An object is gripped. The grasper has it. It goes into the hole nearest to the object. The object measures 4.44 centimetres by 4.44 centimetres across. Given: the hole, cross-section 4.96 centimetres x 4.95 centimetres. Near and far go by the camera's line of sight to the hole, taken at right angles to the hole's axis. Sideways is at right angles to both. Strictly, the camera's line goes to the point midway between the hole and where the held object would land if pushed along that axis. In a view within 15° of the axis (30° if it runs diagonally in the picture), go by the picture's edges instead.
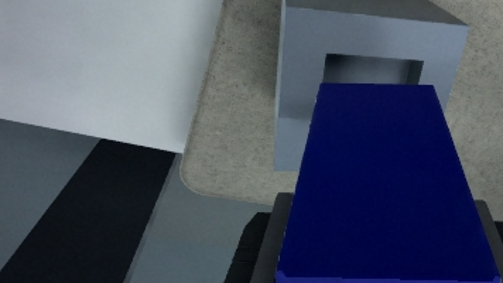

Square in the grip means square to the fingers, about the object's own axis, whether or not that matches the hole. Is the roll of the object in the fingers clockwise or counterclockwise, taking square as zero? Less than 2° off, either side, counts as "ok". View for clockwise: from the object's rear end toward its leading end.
ok
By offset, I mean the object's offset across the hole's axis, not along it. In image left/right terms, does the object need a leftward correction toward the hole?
No
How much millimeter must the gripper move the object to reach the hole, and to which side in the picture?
2.4 mm to the right
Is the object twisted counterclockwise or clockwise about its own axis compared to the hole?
Counterclockwise
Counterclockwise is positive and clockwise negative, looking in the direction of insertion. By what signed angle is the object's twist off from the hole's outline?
+9°
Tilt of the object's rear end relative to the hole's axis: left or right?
Left
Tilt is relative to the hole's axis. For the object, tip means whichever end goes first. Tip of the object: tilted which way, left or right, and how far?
12° to the right
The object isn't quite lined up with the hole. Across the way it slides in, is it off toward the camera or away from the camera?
toward
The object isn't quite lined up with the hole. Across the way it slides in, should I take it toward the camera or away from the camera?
away
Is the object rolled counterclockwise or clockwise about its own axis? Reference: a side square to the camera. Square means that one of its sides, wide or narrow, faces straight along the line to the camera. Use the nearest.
Clockwise
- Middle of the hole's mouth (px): [368, 101]
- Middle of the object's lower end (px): [374, 129]
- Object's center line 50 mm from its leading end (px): [378, 232]
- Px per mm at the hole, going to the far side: 1.7
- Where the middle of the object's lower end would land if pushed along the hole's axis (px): [358, 92]
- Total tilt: 13°
